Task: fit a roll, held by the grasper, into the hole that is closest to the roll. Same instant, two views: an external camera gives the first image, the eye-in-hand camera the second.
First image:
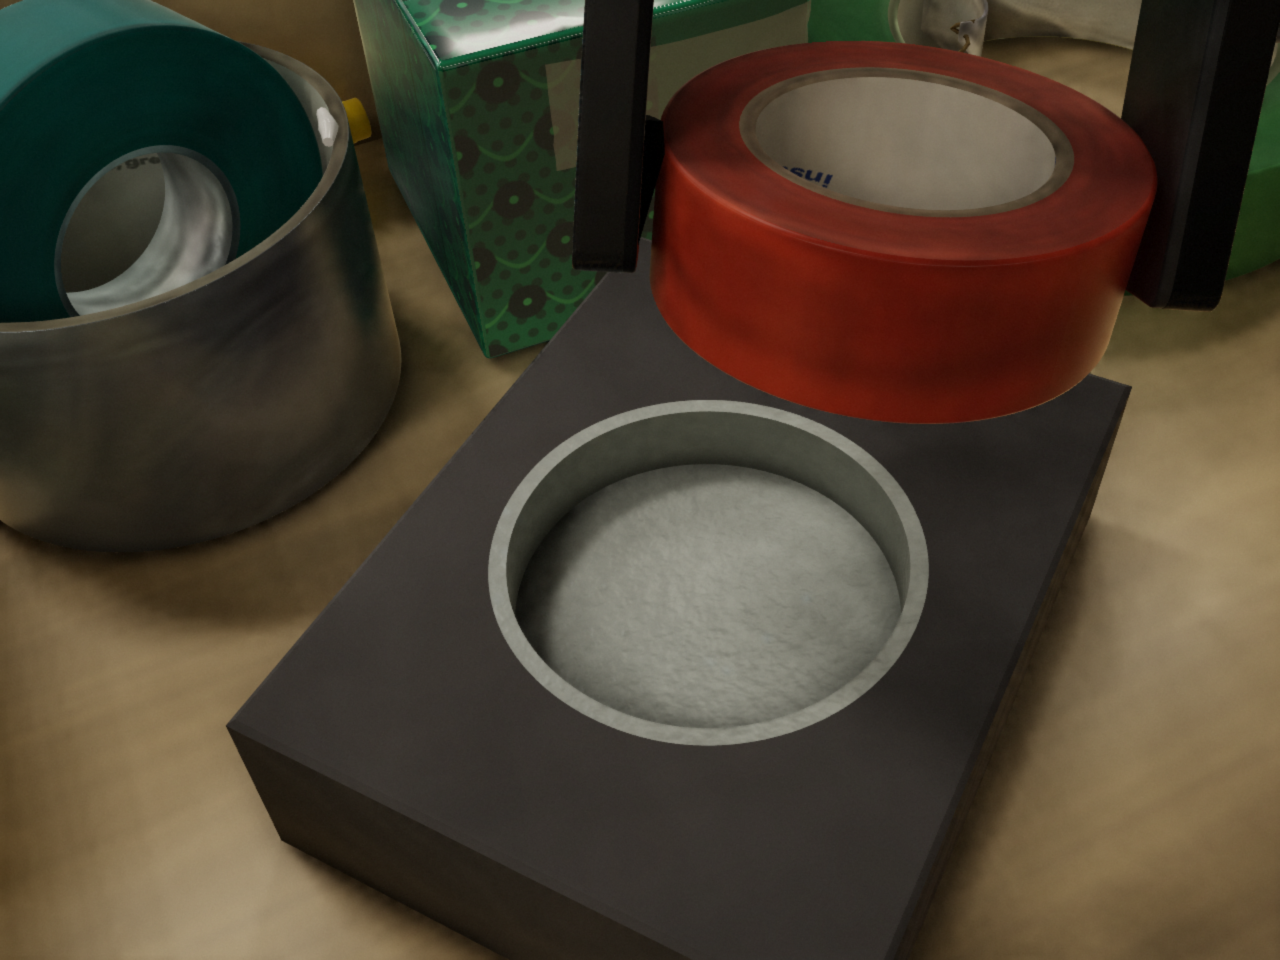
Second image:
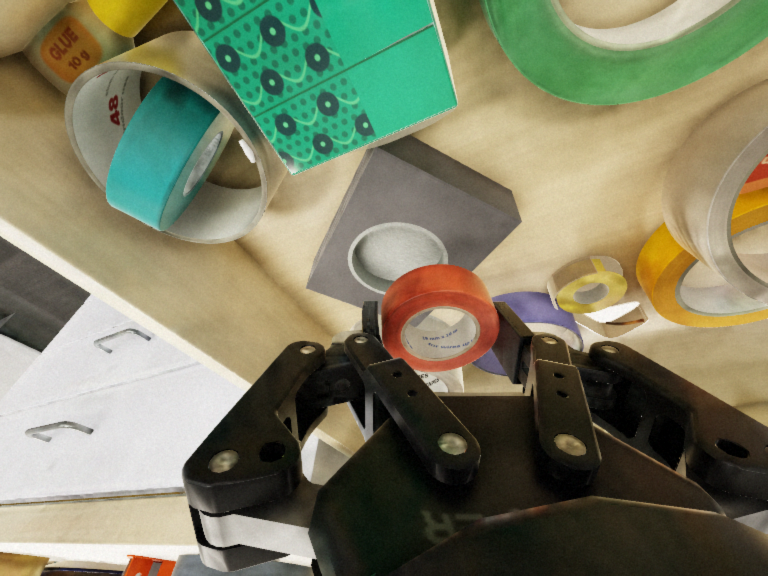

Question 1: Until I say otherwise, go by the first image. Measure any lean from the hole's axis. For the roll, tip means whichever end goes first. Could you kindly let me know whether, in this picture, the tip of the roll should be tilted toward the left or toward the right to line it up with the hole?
The tip should be tilted toward the right.
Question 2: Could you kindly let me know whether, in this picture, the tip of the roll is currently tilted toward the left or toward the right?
The tip is tilted toward the left.
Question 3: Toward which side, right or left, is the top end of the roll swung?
right
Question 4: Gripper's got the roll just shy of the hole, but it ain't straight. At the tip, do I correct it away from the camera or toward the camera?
Away
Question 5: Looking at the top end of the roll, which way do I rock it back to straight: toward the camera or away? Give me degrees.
Toward the camera, 9°
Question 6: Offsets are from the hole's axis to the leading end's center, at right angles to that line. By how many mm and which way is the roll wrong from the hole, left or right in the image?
19.0 mm right
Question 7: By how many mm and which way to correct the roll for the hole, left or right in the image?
19.0 mm left
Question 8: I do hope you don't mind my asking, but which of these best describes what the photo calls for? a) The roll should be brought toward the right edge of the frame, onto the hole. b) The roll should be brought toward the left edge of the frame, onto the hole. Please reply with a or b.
b
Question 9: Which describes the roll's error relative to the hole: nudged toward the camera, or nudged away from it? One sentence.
It's nudged away from the camera.
